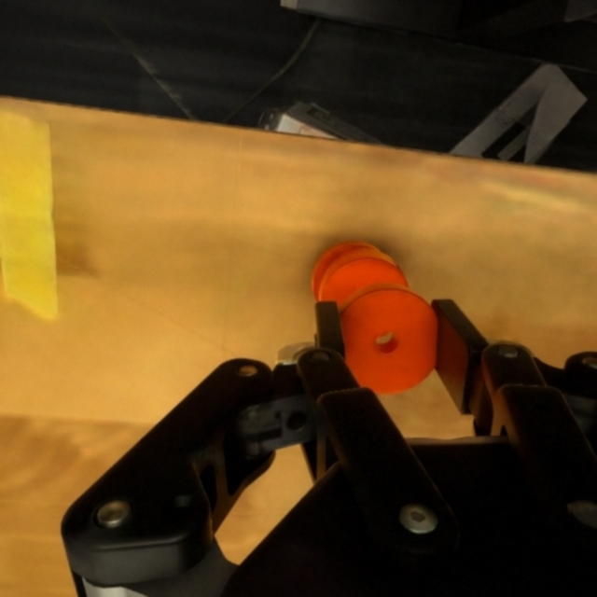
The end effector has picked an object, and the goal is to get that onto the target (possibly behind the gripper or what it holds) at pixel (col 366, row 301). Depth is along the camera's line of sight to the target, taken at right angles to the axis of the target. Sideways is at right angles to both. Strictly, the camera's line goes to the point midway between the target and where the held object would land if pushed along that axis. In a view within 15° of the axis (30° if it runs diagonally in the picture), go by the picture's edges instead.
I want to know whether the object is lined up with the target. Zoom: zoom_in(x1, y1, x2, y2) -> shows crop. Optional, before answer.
zoom_in(260, 200, 500, 440)
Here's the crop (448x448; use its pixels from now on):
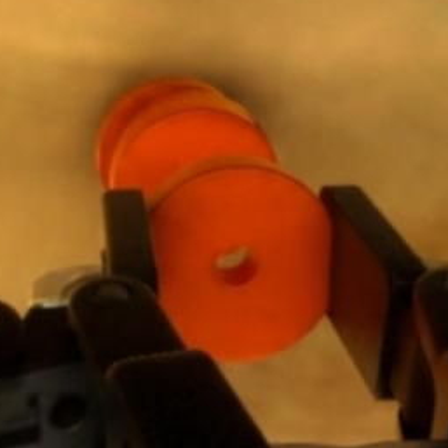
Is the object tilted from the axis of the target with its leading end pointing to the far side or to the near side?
far side
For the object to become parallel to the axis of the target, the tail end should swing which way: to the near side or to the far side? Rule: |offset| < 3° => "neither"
far side
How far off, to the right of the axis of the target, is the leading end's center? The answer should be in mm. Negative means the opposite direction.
-0.2
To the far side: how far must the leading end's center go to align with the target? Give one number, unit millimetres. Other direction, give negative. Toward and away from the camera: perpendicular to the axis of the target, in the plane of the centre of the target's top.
0.5
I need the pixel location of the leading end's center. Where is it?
(228, 249)
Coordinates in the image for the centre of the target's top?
(197, 189)
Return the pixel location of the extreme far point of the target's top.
(232, 256)
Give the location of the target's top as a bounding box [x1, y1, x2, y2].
[113, 108, 281, 265]
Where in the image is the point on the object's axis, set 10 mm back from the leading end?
(237, 267)
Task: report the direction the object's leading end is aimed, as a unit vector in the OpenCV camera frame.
[0.00, -0.24, 0.97]
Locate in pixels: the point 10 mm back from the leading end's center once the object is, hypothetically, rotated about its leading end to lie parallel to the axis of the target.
(240, 273)
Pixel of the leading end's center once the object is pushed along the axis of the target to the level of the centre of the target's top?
(196, 188)
